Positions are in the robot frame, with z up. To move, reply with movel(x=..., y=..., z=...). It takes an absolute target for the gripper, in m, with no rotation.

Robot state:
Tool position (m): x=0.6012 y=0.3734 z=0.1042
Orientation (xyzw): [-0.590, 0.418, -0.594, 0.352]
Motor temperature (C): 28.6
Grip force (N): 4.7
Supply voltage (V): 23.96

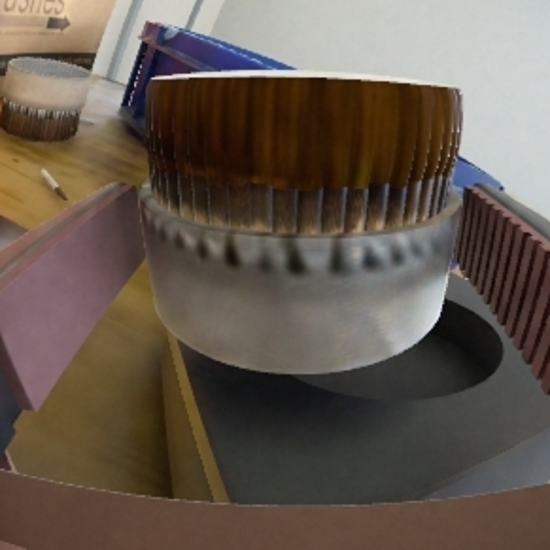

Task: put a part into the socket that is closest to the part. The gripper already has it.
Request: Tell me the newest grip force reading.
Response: 4.7 N
